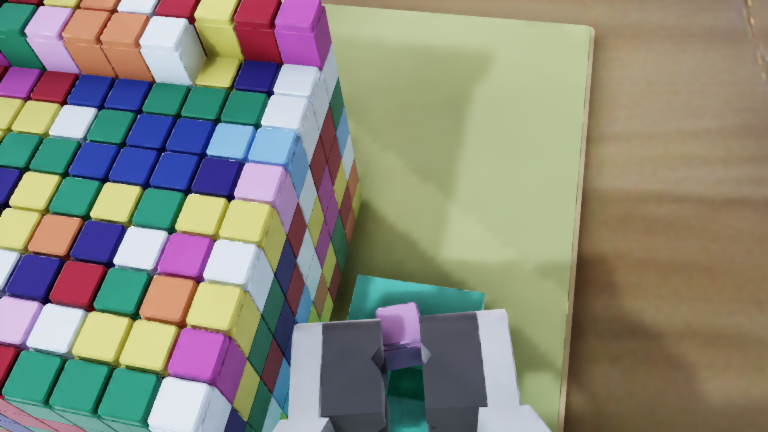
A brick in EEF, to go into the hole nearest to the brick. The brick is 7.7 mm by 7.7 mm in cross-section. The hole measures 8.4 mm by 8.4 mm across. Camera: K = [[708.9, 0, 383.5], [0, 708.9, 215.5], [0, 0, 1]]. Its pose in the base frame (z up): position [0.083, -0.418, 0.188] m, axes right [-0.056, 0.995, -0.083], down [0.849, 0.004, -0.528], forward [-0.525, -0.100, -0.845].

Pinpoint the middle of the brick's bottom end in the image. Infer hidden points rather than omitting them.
x=403, y=348

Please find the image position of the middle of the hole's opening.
x=406, y=376

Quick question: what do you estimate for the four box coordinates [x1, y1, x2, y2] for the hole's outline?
[381, 352, 432, 401]

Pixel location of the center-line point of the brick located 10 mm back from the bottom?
x=399, y=326

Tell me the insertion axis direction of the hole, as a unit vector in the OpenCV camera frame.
[0.08, 0.53, 0.85]

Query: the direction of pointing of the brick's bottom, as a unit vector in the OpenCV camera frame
[0.08, 0.54, 0.84]

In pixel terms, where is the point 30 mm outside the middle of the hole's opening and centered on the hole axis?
x=396, y=312

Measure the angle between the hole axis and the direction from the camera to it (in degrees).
19.4°

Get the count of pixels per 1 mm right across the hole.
5.2

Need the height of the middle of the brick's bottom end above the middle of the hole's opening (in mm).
7.0 mm

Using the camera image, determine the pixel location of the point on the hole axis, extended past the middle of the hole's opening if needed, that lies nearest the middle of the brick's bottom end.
x=404, y=363

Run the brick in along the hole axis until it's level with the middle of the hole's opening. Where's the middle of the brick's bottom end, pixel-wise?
x=405, y=361

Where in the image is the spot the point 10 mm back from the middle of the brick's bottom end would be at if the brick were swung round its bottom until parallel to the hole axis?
x=399, y=327

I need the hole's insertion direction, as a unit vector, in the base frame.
[0.00, 0.00, -1.00]

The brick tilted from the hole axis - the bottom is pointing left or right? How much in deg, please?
left, 0.2°

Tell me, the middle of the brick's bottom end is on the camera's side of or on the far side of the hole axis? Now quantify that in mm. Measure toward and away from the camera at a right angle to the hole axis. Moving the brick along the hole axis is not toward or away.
far side, 3.0 mm

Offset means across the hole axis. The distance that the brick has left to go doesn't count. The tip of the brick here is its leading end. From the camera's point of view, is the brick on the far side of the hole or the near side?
The far side

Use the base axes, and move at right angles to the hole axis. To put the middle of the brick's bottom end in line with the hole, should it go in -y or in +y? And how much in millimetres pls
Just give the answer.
+y, 0.4 mm

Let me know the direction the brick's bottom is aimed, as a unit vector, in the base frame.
[0.02, 0.00, -1.00]

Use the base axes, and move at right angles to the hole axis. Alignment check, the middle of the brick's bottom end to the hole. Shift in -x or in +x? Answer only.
+x

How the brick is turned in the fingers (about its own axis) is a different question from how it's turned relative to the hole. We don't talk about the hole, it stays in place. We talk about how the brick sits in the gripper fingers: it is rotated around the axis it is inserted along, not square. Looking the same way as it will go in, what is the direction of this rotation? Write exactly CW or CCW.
CCW

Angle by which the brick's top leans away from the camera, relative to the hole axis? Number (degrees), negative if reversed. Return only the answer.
0.9

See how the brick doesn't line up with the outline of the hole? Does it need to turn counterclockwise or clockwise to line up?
clockwise
